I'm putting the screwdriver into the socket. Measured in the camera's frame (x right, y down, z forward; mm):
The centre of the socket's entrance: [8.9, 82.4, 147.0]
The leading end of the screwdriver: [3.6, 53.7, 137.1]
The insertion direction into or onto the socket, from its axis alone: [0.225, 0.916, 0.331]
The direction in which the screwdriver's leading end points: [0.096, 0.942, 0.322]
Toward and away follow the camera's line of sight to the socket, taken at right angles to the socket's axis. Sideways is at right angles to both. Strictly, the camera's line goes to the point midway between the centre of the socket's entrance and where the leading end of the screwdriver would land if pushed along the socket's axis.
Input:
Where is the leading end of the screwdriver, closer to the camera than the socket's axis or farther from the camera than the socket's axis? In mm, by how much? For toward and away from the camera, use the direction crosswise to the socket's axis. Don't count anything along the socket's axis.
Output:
0.2 mm farther
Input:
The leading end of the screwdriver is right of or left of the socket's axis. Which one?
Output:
right
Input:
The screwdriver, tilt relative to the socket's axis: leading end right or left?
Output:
left
